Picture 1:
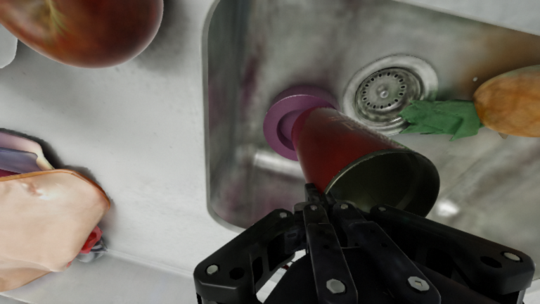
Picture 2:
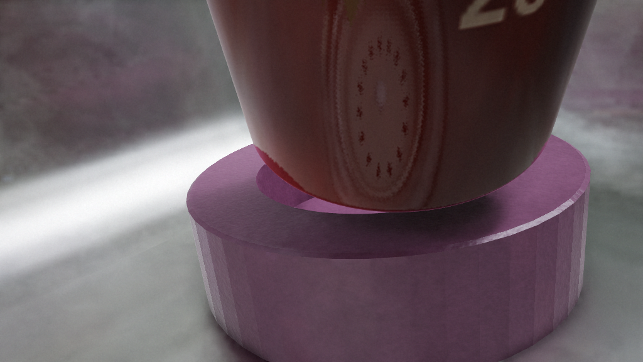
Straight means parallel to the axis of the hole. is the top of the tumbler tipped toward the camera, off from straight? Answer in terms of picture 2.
yes
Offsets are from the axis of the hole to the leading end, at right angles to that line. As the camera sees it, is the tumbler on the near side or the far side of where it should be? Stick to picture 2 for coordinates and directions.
the near side
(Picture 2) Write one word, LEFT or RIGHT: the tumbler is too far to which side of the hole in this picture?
RIGHT
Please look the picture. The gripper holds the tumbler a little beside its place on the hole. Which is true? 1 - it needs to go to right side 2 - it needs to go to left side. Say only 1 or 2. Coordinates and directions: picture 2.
2
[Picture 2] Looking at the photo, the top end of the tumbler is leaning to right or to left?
right
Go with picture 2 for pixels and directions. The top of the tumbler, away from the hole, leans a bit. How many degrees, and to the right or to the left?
2.4° to the right
